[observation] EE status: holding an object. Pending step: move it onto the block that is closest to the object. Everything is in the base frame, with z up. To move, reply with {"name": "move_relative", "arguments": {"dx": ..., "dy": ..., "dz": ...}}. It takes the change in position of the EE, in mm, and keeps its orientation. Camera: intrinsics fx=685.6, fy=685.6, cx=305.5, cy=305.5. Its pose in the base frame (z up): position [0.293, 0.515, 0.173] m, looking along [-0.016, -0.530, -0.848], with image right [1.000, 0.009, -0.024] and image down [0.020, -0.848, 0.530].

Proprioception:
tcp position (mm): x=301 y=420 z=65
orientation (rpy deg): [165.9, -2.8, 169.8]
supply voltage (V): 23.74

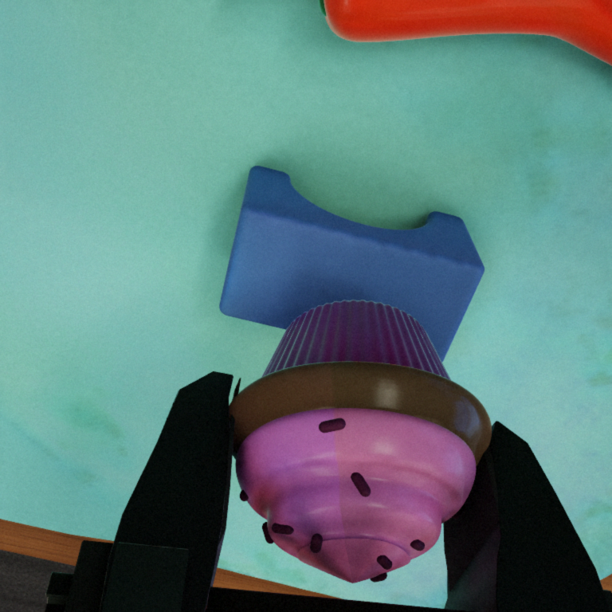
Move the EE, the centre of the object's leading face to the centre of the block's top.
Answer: {"name": "move_relative", "arguments": {"dx": 0, "dy": 0, "dz": -19}}

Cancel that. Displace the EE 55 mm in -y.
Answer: {"name": "move_relative", "arguments": {"dx": 0, "dy": -55, "dz": 0}}
